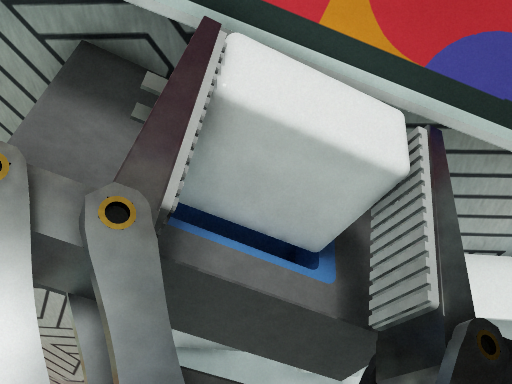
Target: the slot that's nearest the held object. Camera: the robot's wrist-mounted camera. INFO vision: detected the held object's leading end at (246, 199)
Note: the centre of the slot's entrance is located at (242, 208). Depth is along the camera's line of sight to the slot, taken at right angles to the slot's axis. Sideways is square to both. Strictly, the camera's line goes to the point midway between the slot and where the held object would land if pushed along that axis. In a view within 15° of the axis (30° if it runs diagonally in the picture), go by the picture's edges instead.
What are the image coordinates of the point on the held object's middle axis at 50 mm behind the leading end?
(322, 99)
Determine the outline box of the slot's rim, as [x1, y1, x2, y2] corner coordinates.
[147, 147, 319, 272]
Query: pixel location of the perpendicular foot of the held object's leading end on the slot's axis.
(245, 205)
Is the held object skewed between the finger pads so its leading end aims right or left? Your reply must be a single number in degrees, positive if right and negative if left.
0
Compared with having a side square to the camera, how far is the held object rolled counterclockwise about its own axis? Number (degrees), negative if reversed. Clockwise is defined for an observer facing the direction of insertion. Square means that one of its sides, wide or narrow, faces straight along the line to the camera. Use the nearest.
21
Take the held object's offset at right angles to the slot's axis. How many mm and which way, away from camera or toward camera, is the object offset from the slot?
3 mm away from the camera.
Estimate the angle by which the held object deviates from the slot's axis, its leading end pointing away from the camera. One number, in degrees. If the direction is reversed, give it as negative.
6
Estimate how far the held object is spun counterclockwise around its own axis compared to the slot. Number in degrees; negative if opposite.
0
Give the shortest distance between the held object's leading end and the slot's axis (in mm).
3 mm
